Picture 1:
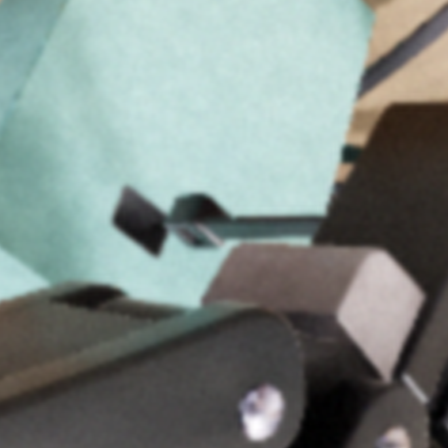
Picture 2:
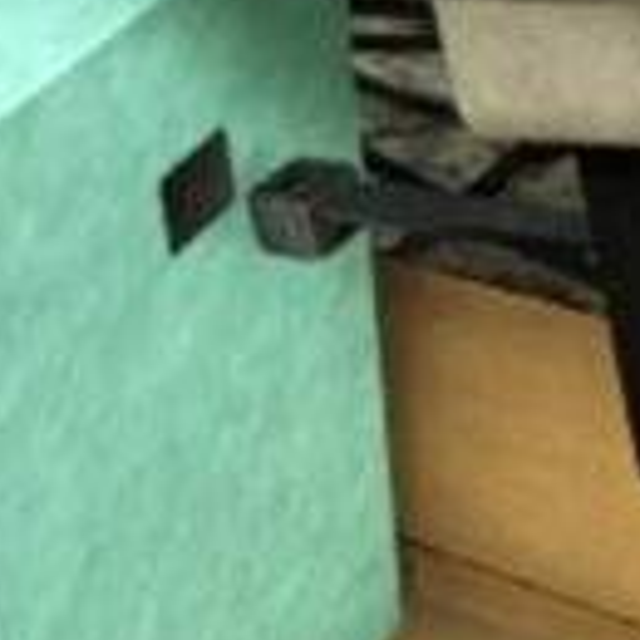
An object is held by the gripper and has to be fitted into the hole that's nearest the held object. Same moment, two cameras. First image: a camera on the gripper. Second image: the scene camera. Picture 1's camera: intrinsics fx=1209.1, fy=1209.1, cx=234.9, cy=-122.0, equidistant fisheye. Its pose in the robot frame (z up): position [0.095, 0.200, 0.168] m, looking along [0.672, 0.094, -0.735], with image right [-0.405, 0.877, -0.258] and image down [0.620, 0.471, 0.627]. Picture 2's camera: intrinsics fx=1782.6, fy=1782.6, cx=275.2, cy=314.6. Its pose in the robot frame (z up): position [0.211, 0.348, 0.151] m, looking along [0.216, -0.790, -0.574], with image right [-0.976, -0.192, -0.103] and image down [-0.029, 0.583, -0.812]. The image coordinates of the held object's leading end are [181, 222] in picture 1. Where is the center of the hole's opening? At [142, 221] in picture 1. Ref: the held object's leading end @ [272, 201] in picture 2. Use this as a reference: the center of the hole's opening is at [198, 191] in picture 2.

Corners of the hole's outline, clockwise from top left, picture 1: [126, 185], [171, 219], [157, 257], [111, 223]
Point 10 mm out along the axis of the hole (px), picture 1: [186, 205]
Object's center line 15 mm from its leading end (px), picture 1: [256, 223]
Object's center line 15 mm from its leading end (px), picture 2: [422, 221]
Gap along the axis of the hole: 8 mm
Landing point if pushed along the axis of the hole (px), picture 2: [186, 182]
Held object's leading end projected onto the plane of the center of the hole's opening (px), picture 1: [145, 235]

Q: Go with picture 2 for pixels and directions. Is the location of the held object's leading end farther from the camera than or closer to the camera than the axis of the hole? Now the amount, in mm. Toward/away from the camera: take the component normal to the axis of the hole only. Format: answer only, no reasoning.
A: 2 mm closer

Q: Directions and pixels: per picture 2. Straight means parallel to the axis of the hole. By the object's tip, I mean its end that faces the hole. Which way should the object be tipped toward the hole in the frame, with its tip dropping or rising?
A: rising

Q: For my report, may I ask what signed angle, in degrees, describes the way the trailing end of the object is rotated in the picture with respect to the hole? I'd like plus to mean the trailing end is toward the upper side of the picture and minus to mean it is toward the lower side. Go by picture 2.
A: +4°

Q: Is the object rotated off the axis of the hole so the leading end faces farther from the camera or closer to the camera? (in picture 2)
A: Farther

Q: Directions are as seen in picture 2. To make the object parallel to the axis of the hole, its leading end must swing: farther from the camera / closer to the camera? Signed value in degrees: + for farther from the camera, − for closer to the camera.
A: -14

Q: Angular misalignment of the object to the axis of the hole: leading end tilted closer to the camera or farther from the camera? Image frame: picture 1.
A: Farther

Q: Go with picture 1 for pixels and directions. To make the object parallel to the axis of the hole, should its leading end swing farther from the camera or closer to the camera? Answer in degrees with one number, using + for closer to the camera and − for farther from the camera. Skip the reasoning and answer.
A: 3
